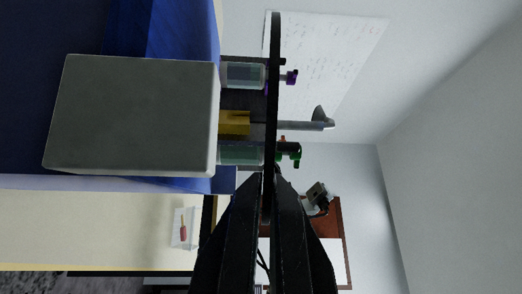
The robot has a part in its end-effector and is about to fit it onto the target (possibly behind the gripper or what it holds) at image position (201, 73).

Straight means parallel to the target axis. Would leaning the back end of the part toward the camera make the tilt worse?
Yes

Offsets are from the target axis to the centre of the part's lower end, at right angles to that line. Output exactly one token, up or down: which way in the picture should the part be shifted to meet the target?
up

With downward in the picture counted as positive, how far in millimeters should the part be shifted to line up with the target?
-24.0 mm
